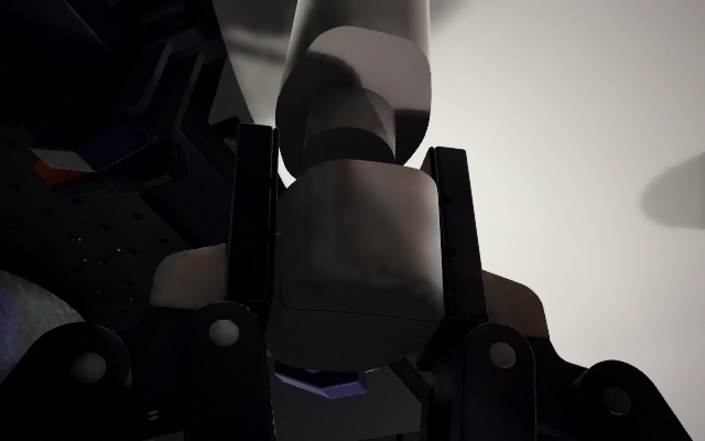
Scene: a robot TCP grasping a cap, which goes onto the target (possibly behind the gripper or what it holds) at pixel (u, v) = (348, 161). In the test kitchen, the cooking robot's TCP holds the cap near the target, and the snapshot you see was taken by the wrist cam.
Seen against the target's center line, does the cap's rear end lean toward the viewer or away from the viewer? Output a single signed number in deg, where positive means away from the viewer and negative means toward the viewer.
10

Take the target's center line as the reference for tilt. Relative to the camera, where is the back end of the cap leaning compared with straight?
Away from the camera

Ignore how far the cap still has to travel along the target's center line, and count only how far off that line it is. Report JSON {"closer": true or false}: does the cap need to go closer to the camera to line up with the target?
{"closer": true}

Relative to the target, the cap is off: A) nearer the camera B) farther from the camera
B

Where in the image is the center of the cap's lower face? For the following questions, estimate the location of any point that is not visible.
(349, 226)

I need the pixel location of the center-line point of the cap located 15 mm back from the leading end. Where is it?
(349, 301)

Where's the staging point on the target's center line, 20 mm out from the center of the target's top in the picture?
(342, 242)

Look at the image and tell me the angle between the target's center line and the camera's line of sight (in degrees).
46

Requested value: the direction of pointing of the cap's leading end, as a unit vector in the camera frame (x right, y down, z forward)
[0.00, -0.88, 0.48]

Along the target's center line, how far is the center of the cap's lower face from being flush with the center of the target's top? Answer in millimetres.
14.1 mm

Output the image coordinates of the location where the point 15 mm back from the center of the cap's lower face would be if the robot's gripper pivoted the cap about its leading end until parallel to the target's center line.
(345, 293)

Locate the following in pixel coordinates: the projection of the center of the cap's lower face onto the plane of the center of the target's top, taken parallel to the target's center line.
(353, 170)
